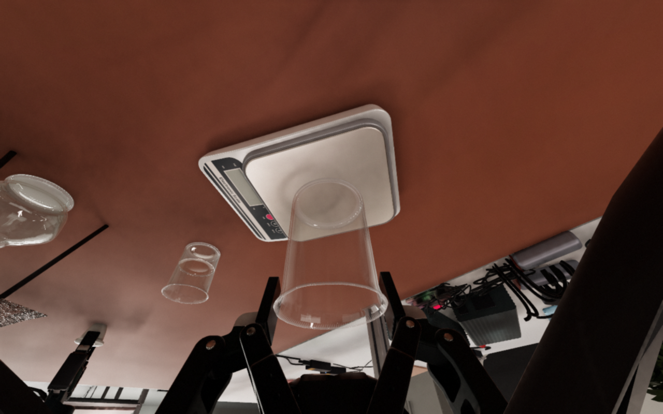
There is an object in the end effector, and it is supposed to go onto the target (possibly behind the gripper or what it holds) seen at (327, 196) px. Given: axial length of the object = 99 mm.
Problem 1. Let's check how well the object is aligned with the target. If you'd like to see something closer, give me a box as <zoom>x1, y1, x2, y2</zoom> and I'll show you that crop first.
<zoom>130, 20, 500, 390</zoom>
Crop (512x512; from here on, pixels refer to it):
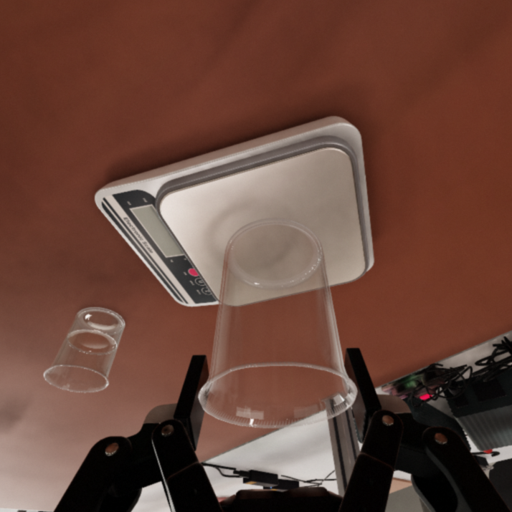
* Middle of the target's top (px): x=273, y=243
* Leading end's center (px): x=274, y=254
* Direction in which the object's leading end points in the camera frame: [-0.03, -0.71, 0.71]
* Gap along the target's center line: 30 mm
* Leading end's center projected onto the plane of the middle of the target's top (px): x=272, y=227
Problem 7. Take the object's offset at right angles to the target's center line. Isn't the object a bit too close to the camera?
Yes
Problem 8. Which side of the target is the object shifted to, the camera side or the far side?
The camera side, 16 mm.
